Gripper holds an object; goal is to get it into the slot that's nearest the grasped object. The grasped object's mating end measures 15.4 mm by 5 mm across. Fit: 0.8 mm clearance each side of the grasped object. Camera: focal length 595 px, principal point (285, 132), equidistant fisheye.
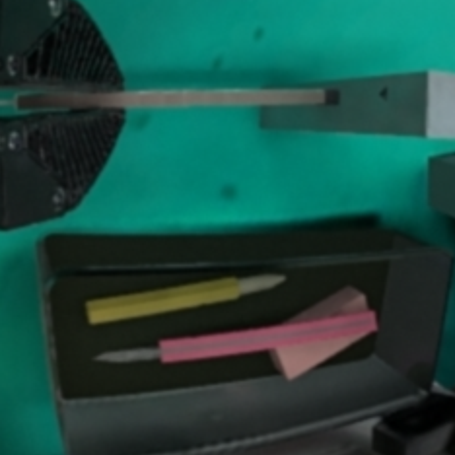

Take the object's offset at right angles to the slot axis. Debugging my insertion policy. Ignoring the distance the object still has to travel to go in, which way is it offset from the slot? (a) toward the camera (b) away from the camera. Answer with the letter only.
b

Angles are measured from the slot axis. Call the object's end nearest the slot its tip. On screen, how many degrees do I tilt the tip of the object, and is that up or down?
3.8°, down

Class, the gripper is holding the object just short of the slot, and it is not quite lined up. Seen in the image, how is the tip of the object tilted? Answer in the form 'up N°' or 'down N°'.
up 3.8°

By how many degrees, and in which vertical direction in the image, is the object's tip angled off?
3.8° up
